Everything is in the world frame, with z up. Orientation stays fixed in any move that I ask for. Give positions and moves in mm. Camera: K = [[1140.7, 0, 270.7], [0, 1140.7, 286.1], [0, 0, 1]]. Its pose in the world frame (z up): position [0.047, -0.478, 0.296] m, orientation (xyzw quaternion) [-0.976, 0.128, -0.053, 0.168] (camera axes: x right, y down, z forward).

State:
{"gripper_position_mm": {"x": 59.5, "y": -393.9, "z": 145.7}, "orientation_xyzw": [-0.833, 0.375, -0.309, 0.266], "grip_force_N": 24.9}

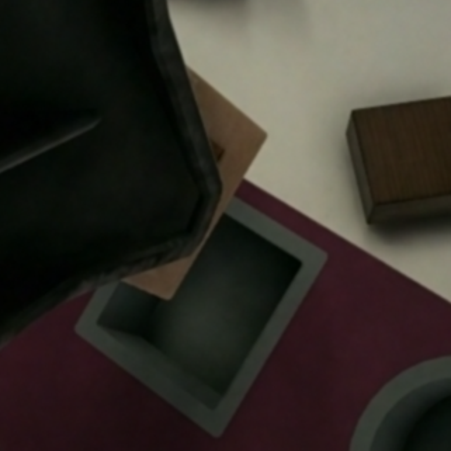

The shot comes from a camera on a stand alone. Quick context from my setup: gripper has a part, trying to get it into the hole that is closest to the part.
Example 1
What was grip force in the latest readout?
24.9 N
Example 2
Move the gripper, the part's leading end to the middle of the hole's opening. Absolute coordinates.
{"x": 64.1, "y": -404.1, "z": 114.3}
